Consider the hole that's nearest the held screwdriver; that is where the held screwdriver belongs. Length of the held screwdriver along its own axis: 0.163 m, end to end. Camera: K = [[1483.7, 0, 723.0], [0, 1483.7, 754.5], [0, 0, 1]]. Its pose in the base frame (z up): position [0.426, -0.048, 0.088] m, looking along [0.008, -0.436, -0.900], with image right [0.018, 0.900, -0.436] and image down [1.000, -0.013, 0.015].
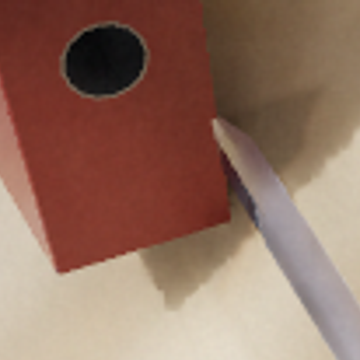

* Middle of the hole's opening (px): (105, 61)
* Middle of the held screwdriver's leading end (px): (215, 120)
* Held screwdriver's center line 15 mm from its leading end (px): (286, 232)
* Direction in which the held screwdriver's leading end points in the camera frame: [-0.53, -0.81, 0.25]
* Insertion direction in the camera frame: [-0.54, -0.80, 0.25]

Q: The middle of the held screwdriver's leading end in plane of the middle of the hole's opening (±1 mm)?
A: No
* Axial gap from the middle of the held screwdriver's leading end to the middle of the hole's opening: 8.9 mm
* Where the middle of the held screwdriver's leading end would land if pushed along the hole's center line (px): (174, 57)
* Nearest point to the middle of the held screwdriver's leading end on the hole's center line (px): (146, 126)

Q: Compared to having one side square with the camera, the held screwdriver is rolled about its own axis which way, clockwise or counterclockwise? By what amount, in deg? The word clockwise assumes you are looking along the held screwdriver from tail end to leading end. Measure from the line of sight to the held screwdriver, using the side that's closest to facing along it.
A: Clockwise, 22 degrees

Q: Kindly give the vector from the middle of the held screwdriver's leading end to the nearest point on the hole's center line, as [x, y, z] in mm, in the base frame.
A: [2.1, -2.9, 5.9]

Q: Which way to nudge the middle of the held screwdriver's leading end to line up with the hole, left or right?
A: Left

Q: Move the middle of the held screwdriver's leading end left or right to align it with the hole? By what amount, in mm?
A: Left, 5.8 mm

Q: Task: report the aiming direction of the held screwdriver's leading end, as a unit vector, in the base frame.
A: [-0.82, -0.57, -0.01]

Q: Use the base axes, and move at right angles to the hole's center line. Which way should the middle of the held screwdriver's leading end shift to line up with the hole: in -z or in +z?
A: +z

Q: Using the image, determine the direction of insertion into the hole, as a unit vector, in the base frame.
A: [-0.81, -0.58, 0.00]

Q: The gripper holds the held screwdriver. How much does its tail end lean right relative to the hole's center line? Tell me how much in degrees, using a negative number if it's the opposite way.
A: -1

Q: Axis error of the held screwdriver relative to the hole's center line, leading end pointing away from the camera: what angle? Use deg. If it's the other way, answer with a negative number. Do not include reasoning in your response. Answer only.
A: 0

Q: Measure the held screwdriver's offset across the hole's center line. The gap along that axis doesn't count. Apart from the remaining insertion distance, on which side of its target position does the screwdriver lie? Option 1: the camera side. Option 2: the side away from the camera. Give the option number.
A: 2

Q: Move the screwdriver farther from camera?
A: No
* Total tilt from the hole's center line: 1 degree
